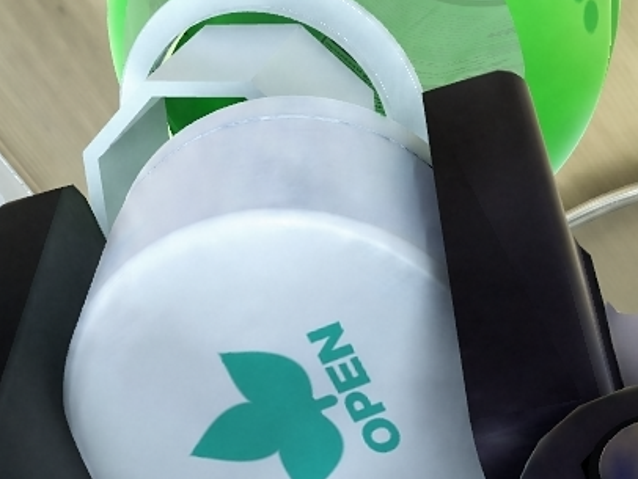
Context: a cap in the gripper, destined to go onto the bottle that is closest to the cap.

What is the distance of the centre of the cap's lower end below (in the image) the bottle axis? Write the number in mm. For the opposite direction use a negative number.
0.5
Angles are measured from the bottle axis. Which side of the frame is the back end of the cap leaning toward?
Right
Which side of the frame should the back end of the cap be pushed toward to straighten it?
Left
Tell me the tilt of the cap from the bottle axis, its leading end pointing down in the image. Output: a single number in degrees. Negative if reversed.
-1
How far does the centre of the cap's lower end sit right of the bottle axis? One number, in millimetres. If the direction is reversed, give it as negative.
10.1
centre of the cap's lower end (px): x=300, y=266
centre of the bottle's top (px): x=211, y=204
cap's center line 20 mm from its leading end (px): x=286, y=412
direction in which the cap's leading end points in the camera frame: [0.04, -0.38, 0.92]
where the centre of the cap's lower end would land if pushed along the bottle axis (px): x=324, y=222
